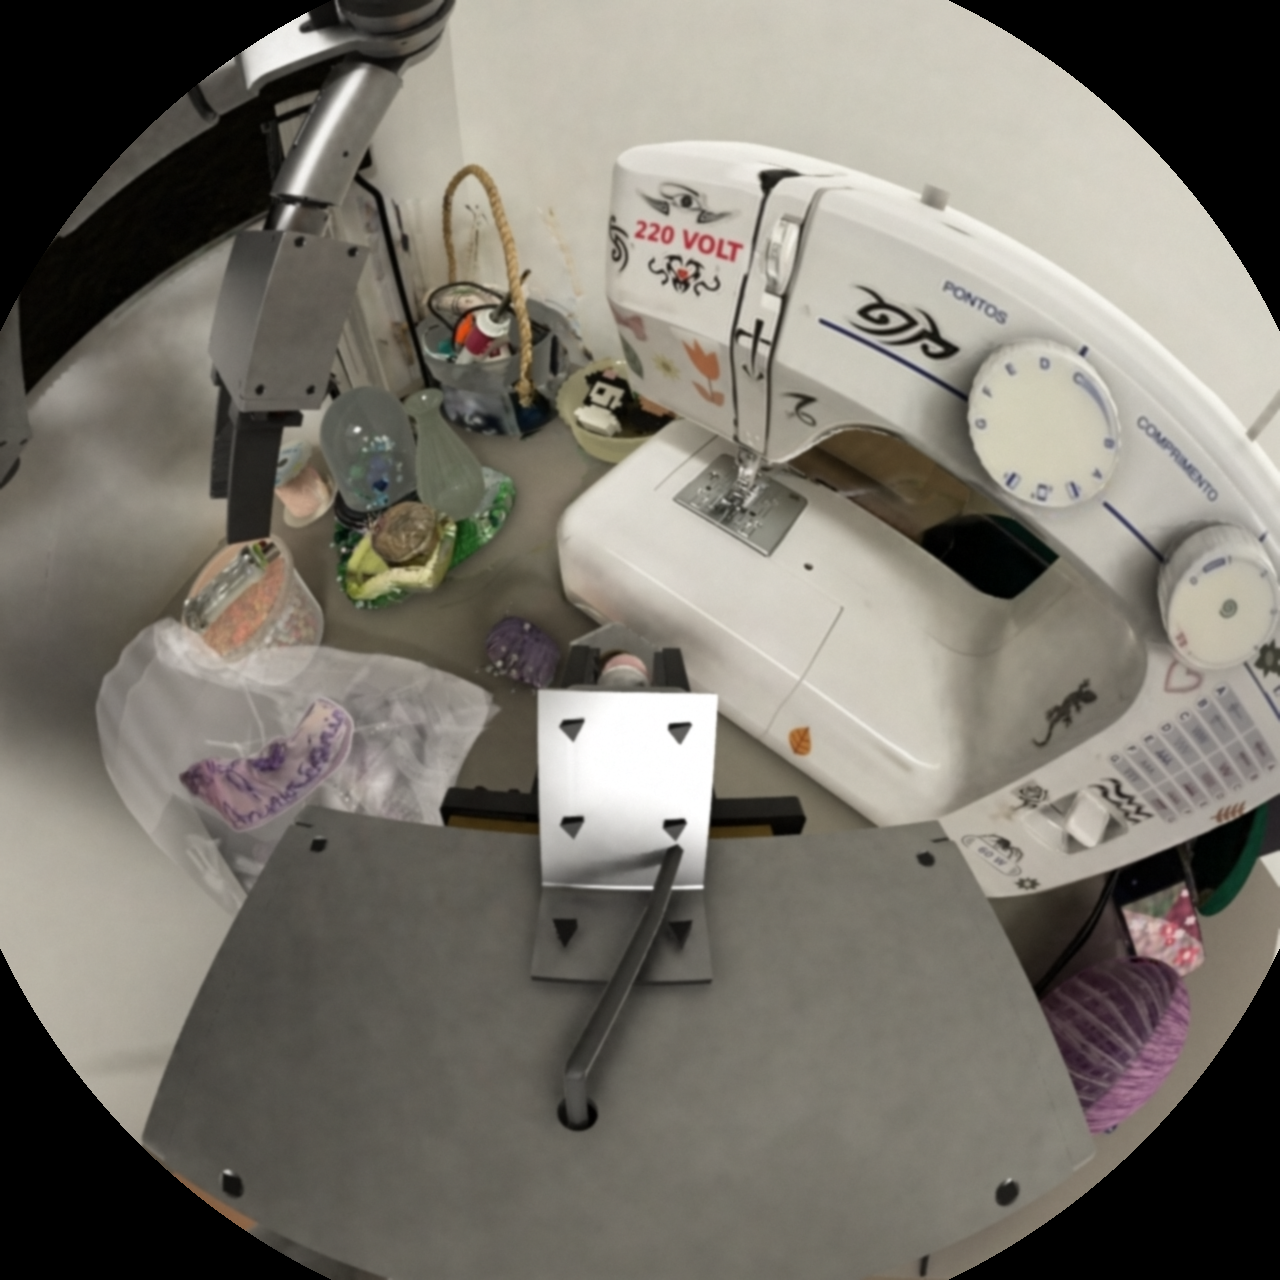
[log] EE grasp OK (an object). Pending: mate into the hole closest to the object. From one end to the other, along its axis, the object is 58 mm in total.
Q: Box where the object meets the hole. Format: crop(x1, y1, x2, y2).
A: crop(560, 610, 660, 710)
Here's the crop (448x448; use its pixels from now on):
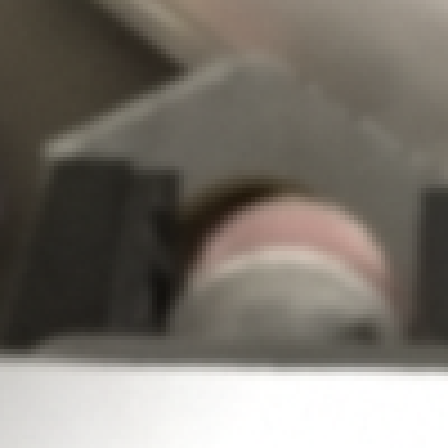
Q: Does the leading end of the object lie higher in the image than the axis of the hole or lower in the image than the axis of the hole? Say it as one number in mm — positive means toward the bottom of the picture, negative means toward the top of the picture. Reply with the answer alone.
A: -1.5
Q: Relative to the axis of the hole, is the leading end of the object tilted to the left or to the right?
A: Right
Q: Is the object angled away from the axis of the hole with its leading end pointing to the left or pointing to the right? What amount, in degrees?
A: 8 deg right
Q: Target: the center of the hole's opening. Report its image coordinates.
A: [251, 288]
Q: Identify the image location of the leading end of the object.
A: [288, 301]
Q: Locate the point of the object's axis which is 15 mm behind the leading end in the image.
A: [288, 319]
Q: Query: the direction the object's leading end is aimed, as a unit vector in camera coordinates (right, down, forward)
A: [-0.03, -0.04, 1.00]
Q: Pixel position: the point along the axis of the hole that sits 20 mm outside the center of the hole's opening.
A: [275, 307]
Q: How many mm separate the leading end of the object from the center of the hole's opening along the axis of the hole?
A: Unclear when looking along the axis: roughly 6 to 33 mm. A look from the side would settle it.
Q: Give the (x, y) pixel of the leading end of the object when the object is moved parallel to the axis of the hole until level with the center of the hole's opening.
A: [252, 275]
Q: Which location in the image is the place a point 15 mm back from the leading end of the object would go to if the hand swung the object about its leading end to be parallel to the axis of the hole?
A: [311, 318]
